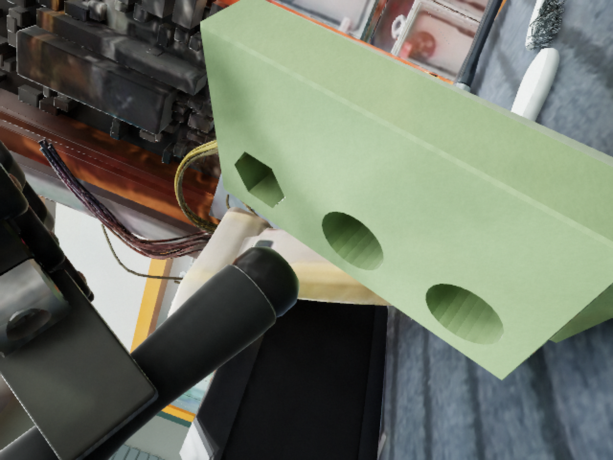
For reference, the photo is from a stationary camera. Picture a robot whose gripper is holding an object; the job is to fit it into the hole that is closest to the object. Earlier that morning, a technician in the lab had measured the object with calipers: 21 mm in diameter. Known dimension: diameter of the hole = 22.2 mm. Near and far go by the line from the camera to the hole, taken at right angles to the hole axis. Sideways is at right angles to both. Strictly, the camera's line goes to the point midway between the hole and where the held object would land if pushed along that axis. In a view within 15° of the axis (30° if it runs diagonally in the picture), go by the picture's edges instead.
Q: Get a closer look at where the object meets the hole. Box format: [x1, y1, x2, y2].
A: [90, 110, 440, 460]
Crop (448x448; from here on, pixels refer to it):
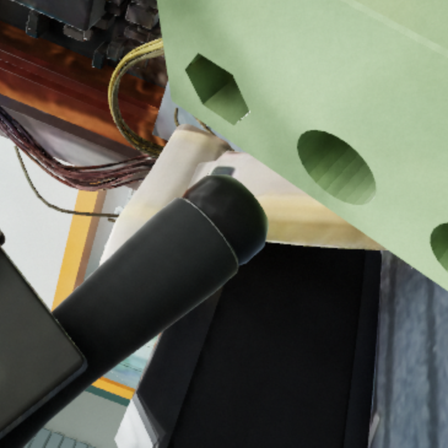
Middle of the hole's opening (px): x=335, y=168
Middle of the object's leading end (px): x=249, y=198
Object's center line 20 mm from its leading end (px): x=181, y=255
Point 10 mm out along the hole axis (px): x=309, y=196
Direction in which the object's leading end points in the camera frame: [0.71, -0.58, 0.41]
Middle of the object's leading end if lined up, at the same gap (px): x=288, y=219
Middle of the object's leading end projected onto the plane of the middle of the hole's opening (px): x=296, y=151

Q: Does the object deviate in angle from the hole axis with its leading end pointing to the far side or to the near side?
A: Near side

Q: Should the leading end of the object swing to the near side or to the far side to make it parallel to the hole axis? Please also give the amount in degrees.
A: 4 degrees to the far side

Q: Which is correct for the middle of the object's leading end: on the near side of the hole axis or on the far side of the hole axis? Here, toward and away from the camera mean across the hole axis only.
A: Far side

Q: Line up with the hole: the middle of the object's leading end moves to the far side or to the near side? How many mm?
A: 6.5 mm to the near side
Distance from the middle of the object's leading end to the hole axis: 11.5 mm
